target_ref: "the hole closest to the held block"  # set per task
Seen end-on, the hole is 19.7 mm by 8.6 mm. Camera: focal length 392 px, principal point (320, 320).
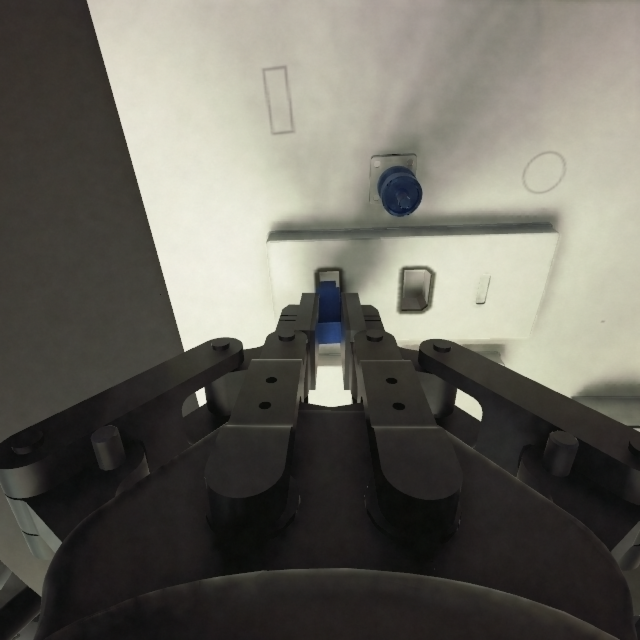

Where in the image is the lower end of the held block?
(329, 299)
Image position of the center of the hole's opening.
(330, 292)
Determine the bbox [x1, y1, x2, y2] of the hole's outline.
[319, 271, 340, 312]
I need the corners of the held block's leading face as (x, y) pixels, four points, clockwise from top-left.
(320, 281), (335, 280), (338, 316), (324, 317)
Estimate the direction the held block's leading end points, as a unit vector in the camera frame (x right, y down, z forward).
[0.03, -0.53, 0.85]
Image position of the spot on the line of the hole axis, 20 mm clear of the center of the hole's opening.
(329, 317)
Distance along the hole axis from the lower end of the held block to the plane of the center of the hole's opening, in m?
0.003 m
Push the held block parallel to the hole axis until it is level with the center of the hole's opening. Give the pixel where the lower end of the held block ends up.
(329, 295)
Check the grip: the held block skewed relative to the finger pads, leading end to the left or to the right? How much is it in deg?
0 degrees
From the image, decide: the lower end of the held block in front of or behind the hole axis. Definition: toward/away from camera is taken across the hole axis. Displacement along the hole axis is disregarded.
behind
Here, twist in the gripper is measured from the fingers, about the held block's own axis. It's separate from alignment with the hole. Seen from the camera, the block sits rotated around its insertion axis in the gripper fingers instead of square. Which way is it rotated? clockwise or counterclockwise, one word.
counterclockwise
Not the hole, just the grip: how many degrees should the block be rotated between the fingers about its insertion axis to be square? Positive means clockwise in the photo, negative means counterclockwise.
5°
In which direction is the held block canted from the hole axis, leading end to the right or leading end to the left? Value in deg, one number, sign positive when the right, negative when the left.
0
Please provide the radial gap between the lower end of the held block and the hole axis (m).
0.002
